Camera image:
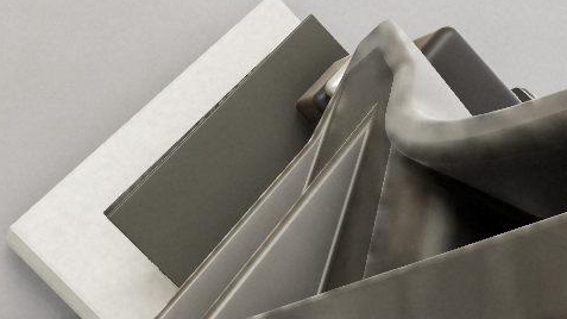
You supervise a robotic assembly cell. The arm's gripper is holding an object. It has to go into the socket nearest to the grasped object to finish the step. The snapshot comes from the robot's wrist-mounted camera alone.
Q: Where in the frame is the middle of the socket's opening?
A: (266, 200)

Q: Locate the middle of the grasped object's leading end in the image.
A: (298, 196)

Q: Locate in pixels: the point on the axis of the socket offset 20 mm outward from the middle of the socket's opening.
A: (293, 189)

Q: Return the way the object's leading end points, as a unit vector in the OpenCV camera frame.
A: [-0.29, 0.13, 0.95]

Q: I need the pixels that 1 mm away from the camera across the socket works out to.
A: 3.1

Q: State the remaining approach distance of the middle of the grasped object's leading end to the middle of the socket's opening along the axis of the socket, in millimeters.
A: 33.2 mm

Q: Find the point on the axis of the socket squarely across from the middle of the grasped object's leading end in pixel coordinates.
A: (315, 181)

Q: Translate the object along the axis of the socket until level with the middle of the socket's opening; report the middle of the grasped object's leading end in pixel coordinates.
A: (251, 212)

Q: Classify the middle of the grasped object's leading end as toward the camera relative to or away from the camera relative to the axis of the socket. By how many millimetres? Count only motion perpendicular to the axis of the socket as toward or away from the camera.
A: 5.7 mm toward

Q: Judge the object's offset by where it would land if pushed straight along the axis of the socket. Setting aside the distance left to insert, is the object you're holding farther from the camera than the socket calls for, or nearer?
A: Nearer

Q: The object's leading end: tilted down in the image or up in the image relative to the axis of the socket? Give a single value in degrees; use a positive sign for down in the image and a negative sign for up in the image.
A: -6

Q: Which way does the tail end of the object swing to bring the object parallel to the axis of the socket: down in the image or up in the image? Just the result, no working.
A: Up

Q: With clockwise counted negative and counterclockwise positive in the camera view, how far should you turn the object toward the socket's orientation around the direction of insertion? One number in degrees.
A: -2°

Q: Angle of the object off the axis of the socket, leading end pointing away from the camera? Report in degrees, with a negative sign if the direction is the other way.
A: 8

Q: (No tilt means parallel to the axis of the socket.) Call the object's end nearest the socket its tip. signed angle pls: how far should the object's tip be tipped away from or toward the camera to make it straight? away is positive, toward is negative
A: -8°

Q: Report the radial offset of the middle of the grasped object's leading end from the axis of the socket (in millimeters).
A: 6.0
